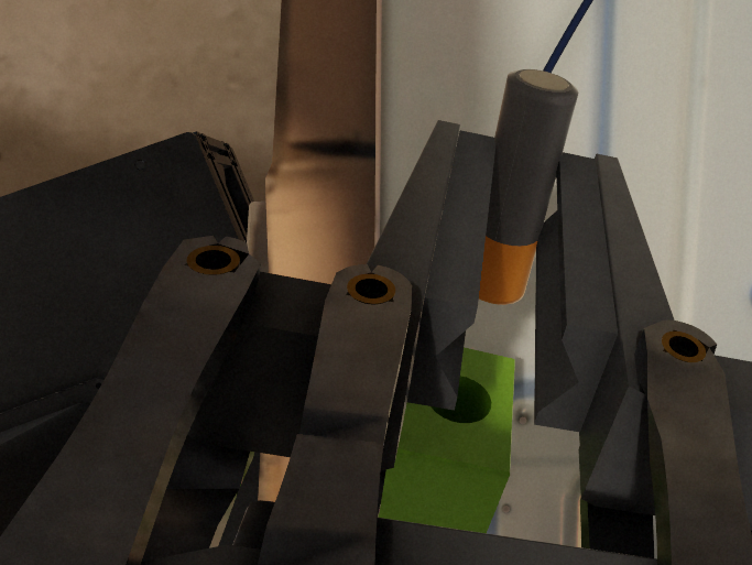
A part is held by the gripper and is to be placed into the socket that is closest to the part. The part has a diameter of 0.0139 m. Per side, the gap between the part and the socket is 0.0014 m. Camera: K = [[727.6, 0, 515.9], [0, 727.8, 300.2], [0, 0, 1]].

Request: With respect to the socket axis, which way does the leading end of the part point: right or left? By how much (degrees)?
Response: 3° right
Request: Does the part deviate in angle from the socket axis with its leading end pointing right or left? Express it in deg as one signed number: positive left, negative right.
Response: -3
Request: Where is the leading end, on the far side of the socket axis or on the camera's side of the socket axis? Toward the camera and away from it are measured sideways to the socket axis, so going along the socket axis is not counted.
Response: far side
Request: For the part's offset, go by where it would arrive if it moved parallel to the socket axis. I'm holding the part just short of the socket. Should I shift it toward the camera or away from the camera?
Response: I should shift it toward the camera.
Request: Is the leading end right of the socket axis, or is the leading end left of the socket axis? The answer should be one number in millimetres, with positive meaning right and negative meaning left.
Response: 0.1
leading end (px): (493, 292)
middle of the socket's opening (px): (459, 398)
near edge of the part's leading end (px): (488, 307)
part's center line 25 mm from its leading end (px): (516, 197)
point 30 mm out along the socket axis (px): (488, 306)
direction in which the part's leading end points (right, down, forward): [-0.21, 0.79, 0.57]
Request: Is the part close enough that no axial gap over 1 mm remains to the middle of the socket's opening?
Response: no
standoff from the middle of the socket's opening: 32.6 mm
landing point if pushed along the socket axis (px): (461, 392)
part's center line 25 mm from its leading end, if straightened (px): (522, 198)
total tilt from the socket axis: 3°
